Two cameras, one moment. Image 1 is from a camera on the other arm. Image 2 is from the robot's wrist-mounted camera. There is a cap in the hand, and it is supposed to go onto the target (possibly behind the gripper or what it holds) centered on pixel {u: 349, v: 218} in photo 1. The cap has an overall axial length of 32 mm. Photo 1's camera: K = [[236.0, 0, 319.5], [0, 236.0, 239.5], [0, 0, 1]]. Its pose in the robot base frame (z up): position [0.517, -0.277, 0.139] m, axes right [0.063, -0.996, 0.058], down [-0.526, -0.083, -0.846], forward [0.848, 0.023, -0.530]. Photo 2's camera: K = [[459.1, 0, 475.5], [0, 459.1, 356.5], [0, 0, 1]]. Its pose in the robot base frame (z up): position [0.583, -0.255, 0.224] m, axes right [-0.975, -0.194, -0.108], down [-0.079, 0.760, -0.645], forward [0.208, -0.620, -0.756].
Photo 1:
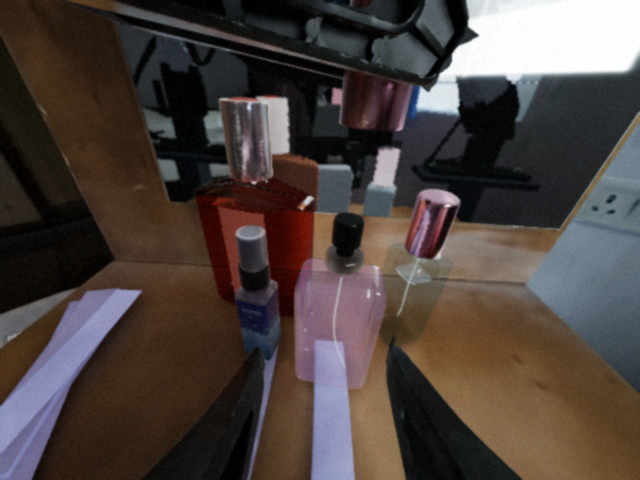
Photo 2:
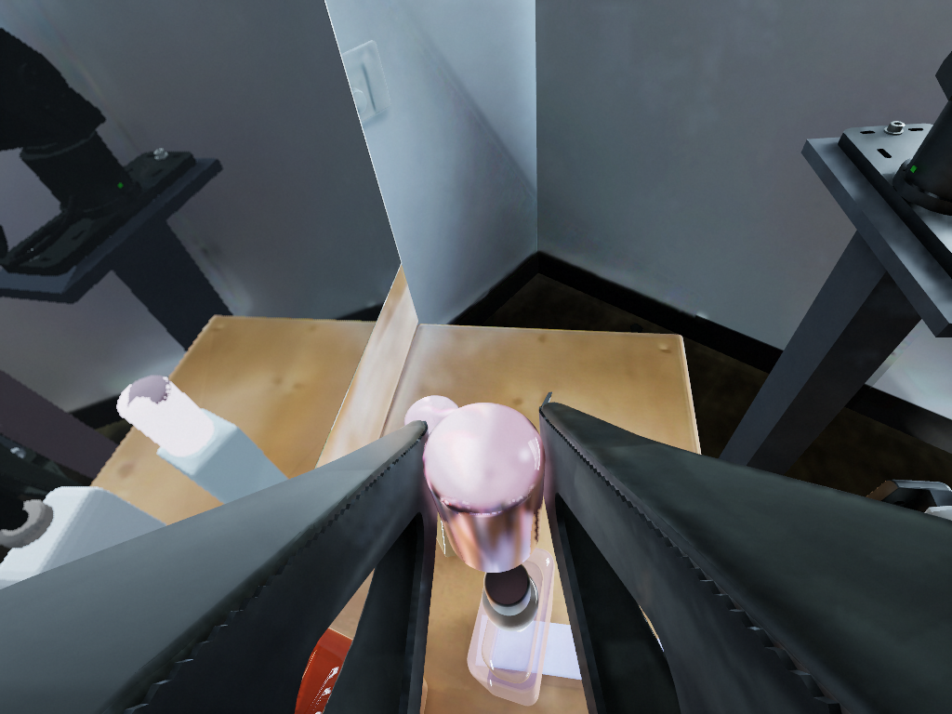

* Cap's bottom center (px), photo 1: (370, 125)
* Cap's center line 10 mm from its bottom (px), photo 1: (376, 86)
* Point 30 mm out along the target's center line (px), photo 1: (361, 128)
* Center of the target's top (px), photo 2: (506, 580)
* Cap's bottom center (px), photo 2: (493, 523)
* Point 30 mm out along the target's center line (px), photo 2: (497, 539)
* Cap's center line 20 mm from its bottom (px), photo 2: (487, 479)
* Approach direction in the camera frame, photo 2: [0.11, 0.65, 0.76]
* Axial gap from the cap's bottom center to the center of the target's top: 0.0309 m
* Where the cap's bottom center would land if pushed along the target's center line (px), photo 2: (503, 568)
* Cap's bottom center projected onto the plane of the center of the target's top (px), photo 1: (356, 217)
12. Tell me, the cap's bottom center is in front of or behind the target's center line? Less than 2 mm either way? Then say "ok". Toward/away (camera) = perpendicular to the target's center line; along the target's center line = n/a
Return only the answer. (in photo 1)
ok
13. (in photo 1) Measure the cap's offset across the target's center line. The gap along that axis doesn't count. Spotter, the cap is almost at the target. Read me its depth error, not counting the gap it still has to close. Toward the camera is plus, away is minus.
-1.6 mm
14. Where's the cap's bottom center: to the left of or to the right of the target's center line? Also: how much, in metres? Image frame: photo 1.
0.0026 m right
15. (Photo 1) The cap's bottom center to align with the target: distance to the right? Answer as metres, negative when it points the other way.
-0.0026
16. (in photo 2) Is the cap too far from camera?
Yes
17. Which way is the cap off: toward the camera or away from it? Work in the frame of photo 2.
Away from the camera, 3.0 mm.
